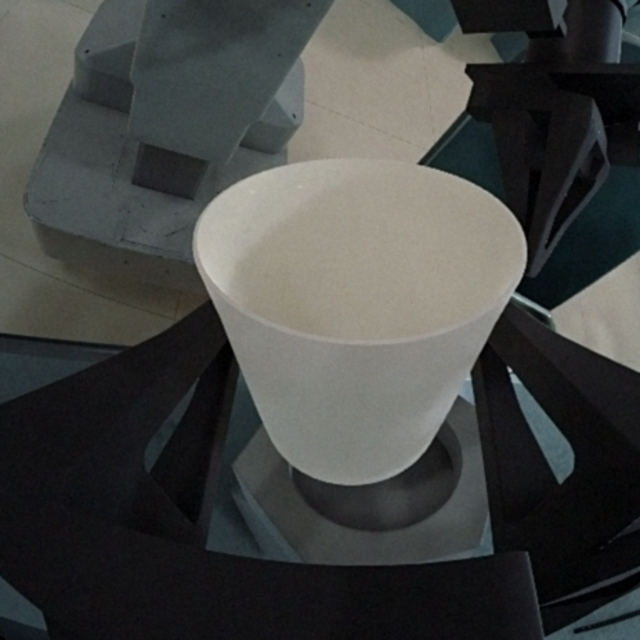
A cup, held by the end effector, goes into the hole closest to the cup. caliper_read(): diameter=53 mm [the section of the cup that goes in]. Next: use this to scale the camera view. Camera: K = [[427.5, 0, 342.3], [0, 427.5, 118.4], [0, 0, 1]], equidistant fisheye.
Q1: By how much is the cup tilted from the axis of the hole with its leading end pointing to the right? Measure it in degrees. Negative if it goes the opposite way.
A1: 0

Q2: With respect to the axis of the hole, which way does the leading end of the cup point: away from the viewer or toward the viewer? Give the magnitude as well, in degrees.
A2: 0°

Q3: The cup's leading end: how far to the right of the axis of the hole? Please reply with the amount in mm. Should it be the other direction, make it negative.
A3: -9.3

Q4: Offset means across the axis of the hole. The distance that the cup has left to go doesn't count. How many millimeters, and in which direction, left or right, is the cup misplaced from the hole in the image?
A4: 9.3 mm, left

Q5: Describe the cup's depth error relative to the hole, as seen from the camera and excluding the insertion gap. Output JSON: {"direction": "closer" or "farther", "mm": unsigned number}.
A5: {"direction": "farther", "mm": 1.0}

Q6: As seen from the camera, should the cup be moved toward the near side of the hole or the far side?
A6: near

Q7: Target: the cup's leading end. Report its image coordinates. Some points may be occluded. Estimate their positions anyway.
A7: [350, 417]

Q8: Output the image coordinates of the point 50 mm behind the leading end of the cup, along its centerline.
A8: [357, 301]

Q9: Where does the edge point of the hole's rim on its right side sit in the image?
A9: [462, 457]

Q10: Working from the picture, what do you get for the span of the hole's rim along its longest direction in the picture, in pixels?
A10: 174 px

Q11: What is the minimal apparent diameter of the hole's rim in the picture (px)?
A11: 140 px

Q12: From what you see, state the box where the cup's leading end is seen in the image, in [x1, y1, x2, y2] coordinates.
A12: [269, 359, 431, 486]

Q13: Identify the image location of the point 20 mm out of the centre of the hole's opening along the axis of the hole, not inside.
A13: [380, 428]

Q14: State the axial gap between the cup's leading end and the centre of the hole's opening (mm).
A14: 24.1 mm

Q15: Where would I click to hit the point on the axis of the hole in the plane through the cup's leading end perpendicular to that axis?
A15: [381, 421]

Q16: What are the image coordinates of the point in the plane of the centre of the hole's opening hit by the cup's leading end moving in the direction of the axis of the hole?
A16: [349, 451]
